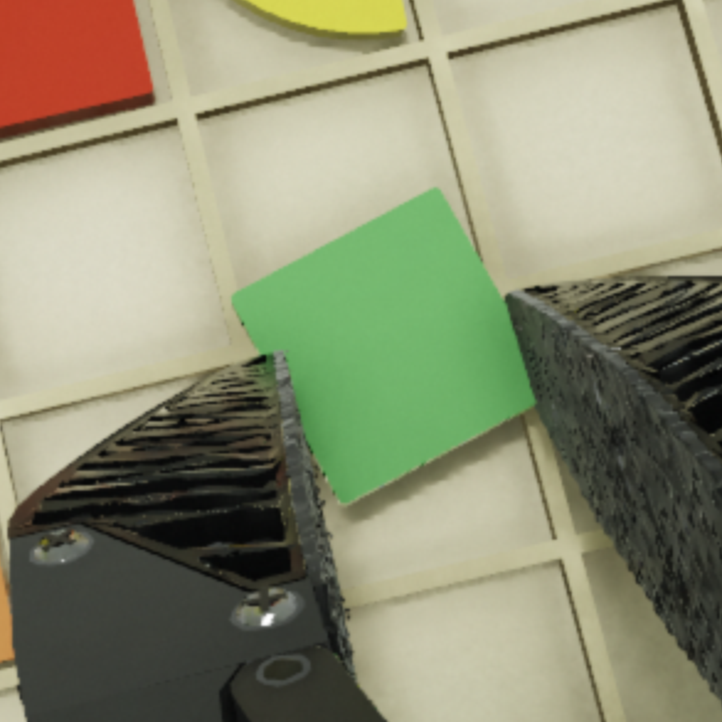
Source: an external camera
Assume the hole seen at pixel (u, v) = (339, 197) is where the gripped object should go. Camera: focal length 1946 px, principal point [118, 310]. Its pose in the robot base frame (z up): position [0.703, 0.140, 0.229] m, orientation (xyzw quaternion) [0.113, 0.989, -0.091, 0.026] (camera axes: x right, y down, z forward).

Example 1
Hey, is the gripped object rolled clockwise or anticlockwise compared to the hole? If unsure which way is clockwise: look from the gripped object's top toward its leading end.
anticlockwise
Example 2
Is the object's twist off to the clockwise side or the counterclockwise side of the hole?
counterclockwise
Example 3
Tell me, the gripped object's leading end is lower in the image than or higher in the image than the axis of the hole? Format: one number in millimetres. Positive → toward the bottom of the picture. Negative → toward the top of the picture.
18
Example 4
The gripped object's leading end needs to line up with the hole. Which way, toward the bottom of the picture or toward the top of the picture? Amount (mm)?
18 mm up
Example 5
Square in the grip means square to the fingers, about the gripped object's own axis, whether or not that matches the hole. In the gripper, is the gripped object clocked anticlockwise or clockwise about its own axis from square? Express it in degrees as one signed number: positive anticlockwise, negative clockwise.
14
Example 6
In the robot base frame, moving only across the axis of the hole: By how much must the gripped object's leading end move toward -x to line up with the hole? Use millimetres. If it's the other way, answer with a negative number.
-1
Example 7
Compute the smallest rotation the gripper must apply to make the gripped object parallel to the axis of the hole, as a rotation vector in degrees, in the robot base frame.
[0, -2, 0]
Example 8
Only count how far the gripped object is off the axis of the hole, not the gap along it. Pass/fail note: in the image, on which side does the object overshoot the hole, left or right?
Right
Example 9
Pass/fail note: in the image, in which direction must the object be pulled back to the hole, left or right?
Left
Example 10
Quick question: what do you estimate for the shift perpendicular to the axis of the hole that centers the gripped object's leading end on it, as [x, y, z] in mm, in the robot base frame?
[0.9, -18.9, 0.0]
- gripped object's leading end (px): [388, 349]
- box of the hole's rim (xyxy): [193, 56, 490, 342]
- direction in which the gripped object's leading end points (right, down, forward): [0.10, 0.16, 0.98]
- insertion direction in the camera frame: [0.07, 0.17, 0.98]
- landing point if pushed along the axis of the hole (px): [387, 352]
